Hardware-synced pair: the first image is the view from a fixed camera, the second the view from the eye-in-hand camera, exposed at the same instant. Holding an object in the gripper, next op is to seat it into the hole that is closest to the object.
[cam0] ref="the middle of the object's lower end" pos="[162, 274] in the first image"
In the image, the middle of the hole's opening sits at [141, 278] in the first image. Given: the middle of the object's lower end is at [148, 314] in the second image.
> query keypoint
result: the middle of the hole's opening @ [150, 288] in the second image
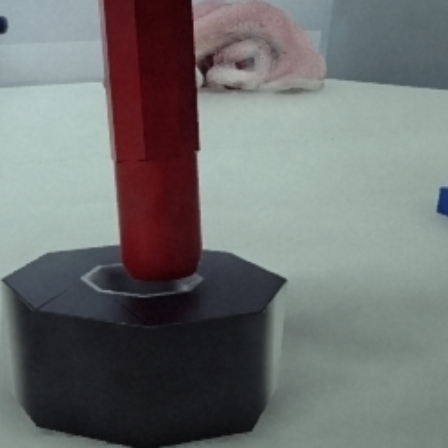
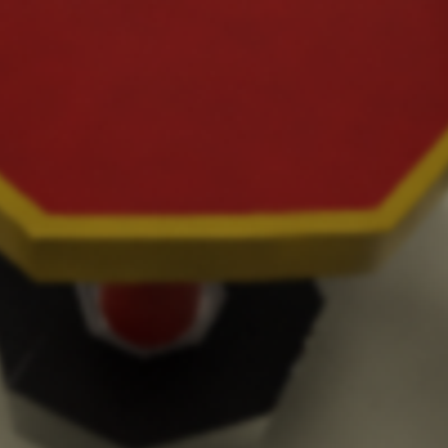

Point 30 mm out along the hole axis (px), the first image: [147, 92]
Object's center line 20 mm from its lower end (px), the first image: [154, 150]
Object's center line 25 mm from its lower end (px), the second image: [161, 197]
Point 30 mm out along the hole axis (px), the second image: [164, 171]
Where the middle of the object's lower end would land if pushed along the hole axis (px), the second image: [147, 318]
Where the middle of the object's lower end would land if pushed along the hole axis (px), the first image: [162, 284]
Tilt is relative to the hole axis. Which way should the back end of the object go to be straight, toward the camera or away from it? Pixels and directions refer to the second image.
Toward the camera, by 8°.
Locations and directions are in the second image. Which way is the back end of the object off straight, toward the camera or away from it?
Away from the camera, by 8°.
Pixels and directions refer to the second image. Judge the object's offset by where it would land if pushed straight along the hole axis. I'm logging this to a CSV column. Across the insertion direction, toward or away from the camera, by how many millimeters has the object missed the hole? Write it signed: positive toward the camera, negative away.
4.6
